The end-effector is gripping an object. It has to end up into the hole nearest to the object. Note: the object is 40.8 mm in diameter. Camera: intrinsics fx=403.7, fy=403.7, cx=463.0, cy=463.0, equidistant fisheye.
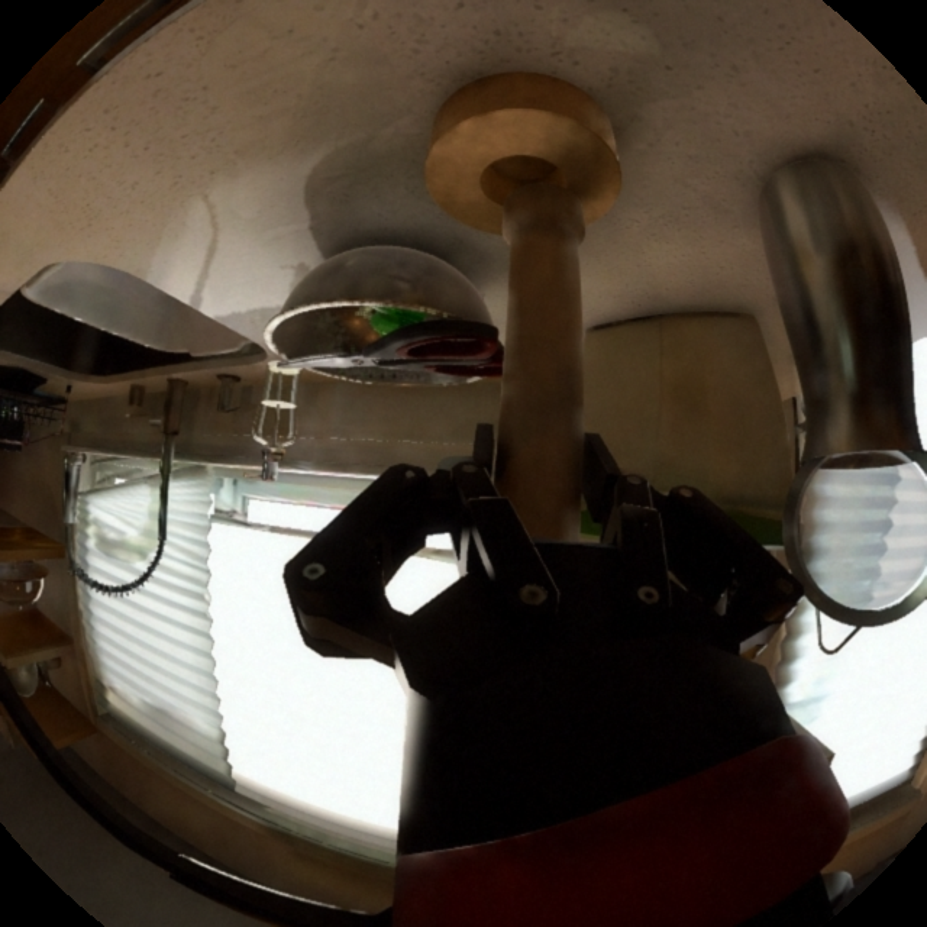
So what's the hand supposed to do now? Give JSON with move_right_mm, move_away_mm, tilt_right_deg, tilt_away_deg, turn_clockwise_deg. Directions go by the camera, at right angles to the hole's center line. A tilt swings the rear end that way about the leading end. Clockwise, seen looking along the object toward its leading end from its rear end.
{"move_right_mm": -9.8, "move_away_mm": -11.0, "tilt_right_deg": 0, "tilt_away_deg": 0, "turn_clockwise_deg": 0}
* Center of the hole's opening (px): (523, 184)
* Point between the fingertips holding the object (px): (536, 448)
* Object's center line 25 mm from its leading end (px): (544, 244)
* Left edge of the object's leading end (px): (504, 206)
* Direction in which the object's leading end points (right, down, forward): [0.07, -1.00, 0.07]
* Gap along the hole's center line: 5.7 mm
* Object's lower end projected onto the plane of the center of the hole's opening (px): (542, 198)
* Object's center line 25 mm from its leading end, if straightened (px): (544, 244)
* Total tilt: 0°
